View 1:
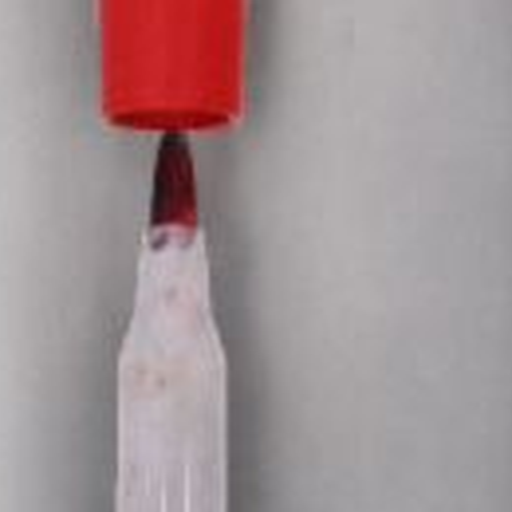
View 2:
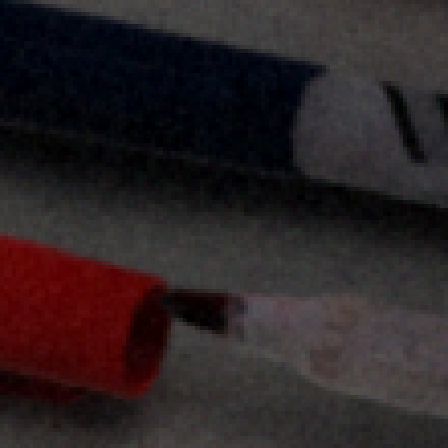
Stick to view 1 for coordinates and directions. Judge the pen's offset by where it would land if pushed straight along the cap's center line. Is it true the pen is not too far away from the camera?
Yes
